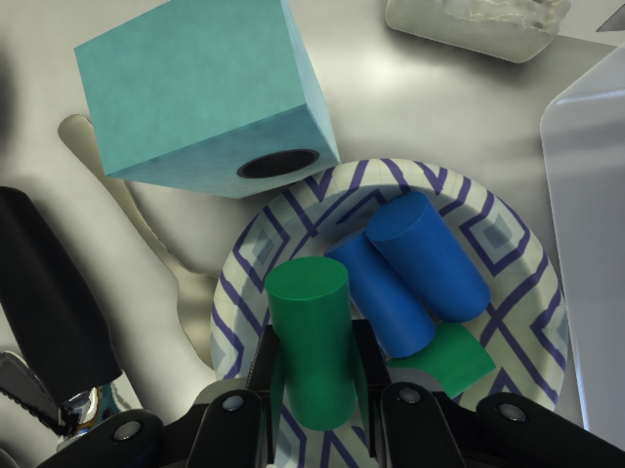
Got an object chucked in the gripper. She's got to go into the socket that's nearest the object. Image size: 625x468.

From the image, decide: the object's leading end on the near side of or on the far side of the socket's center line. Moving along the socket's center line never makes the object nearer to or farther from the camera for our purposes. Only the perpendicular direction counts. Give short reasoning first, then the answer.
Leading end at [305, 274], socket at [279, 165]
Gap along the axis ≈ 42.4 mm
Pushed straight in, it lands at [275, 153]
Its miss has a component of 12.6 px to the near side
Scale that way ≈ 0.81 px/mm
Offset = 12.6 / 0.81 = 15.6 mm
=> Near side
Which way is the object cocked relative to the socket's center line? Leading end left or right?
Right
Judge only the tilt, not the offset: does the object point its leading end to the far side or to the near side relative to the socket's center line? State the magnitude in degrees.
Near side, 23 deg
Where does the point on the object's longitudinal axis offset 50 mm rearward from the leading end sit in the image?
[320, 382]
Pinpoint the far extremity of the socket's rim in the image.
[281, 174]
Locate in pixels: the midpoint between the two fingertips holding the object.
[317, 347]
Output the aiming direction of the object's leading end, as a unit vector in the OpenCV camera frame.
[-0.11, -0.92, -0.37]
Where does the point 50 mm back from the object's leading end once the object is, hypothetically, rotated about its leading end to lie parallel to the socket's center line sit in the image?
[342, 419]
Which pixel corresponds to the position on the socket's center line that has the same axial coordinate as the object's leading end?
[305, 269]
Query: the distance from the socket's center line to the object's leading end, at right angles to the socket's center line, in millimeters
15.7 mm
